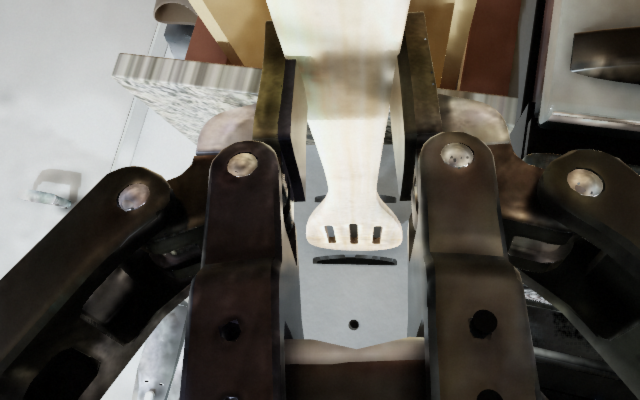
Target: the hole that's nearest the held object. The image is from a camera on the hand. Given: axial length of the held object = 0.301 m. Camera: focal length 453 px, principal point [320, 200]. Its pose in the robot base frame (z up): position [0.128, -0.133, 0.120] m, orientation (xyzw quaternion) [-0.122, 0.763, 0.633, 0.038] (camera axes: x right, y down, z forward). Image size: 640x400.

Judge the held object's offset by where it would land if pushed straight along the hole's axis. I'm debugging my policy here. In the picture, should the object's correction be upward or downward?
Downward

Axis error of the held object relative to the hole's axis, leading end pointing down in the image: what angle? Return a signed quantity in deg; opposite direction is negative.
4.0

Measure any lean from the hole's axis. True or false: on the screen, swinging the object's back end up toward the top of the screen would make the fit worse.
True

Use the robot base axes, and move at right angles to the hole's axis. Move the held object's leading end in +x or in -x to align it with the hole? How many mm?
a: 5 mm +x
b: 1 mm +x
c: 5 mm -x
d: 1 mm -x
d

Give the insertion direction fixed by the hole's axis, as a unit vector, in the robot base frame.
[-0.24, 0.97, 0.00]

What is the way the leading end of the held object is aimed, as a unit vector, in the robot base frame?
[-0.24, 0.97, 0.07]

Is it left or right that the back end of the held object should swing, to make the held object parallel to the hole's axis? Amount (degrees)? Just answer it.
1.1° left

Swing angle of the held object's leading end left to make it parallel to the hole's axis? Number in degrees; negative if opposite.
-1.1
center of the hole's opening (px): [354, 259]
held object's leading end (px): [354, 248]
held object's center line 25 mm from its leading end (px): [354, 240]
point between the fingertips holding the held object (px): [344, 51]
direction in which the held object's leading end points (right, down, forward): [0.08, 0.29, 0.95]

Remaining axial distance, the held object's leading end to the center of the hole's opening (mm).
Hard to tell when looking along the axis: probably 0 to 6 mm. A side view would settle it.
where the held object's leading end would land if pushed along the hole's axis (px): [354, 248]
